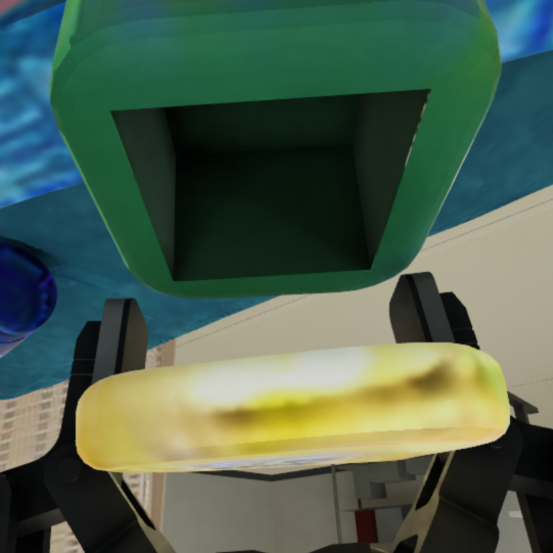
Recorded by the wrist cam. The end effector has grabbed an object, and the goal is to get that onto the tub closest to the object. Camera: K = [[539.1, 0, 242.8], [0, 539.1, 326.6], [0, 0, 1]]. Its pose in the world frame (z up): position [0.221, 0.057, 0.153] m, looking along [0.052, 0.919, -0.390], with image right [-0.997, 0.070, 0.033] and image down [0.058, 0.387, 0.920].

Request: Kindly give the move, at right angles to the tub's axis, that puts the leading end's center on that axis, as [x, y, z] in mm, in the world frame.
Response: [-0.7, -27.4, 0.0]
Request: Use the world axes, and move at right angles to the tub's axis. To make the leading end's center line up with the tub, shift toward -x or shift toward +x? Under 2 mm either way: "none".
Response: none
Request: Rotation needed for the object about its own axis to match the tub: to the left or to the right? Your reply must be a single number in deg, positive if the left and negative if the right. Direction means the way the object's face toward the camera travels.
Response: 0
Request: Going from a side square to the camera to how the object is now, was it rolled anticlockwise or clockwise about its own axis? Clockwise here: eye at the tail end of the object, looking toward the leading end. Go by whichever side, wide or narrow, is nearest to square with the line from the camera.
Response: Clockwise
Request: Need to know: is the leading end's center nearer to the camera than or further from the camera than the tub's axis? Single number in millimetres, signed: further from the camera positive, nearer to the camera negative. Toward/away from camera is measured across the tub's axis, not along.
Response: 27.4
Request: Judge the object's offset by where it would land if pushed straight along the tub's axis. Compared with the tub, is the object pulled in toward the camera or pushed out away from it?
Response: Pushed out
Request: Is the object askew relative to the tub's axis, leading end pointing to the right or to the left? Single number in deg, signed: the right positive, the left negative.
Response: 0
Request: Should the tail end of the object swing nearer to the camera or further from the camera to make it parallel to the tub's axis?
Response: Nearer
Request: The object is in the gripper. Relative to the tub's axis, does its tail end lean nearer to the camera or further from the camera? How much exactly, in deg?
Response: Further, 7 degrees
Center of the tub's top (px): (272, 215)
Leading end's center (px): (278, 391)
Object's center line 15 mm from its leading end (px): (283, 460)
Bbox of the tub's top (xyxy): [30, 34, 523, 305]
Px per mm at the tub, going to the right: 5.1
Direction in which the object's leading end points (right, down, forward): [-0.05, -0.96, 0.28]
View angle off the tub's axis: 56 degrees
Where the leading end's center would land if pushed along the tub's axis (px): (272, 280)
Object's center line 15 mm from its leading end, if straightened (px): (283, 459)
